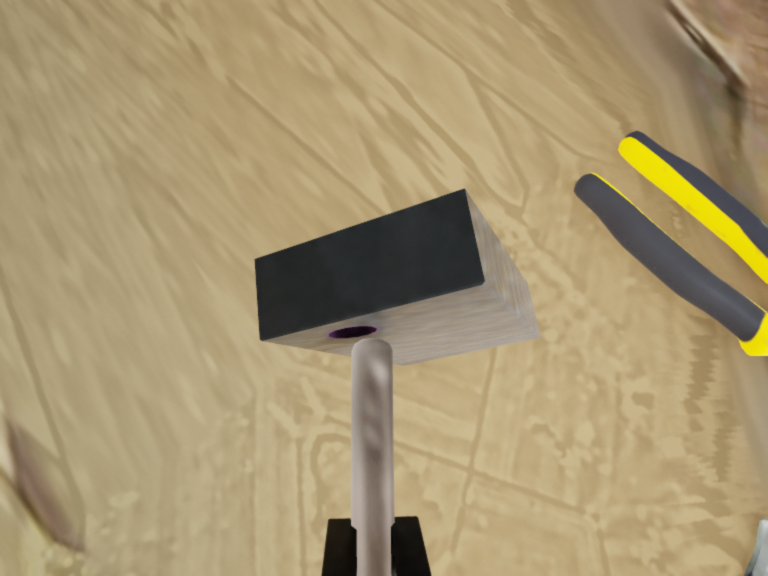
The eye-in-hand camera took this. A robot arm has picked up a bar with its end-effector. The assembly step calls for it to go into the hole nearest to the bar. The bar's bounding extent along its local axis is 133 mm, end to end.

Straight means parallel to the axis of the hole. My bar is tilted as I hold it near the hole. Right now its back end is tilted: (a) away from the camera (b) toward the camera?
a
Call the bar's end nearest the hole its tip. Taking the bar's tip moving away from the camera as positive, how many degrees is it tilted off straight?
-7°
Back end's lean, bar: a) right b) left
b
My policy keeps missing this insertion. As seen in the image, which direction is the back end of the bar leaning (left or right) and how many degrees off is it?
Left, 7 degrees
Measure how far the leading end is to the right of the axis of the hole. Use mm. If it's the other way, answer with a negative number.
+5.2
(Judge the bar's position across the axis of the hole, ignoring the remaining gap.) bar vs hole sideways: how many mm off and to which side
5.2 mm, right
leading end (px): (371, 337)
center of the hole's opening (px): (352, 332)
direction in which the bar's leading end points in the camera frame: [-0.02, -0.98, 0.19]
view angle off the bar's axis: 85 degrees
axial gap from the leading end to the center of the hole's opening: 1.9 mm
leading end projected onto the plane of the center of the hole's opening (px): (370, 331)
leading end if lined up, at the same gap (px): (353, 338)
